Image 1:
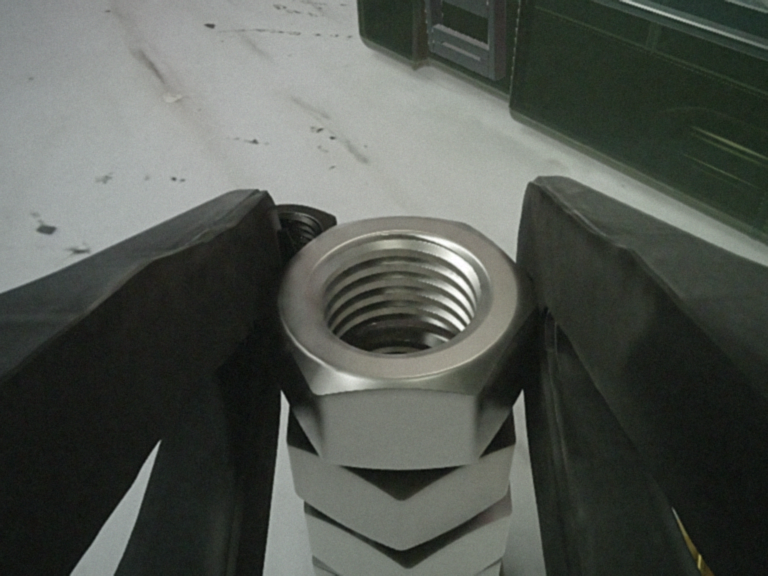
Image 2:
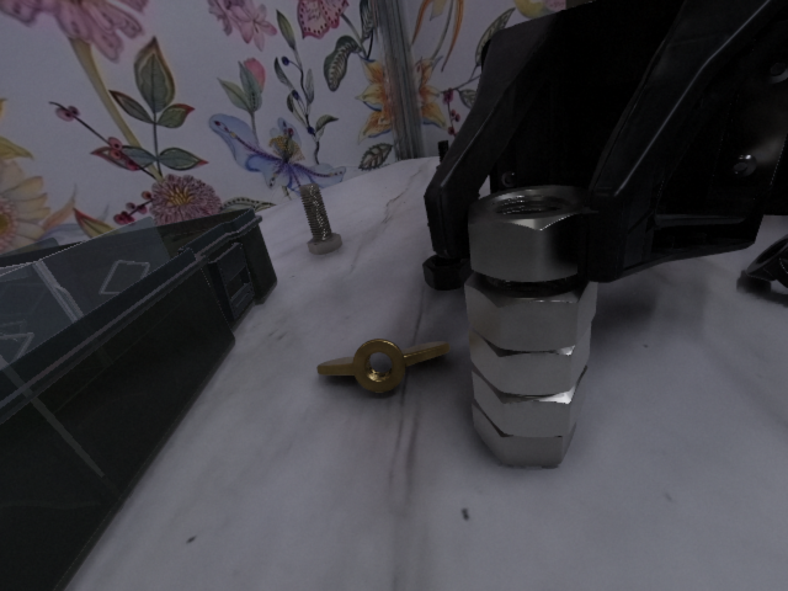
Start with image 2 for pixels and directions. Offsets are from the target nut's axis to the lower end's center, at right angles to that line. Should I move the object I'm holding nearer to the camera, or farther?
I should move it nearer.
